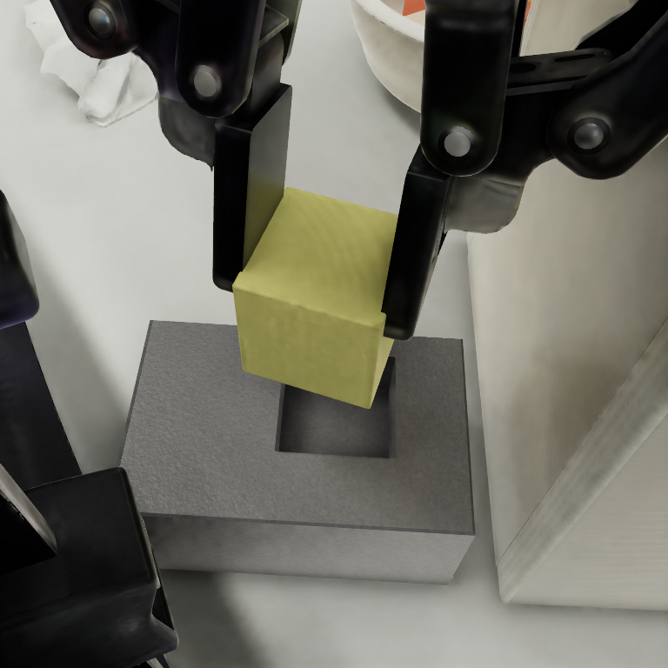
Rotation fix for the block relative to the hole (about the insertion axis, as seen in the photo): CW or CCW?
CCW
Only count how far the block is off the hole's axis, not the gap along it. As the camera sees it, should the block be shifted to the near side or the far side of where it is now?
the far side
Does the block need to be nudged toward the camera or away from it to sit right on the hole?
Away from it
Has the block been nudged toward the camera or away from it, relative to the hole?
Toward it
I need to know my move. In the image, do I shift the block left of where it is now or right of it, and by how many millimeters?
Right of it, 4.0 mm
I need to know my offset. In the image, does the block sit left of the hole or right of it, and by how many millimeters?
Left of it, 4.0 mm
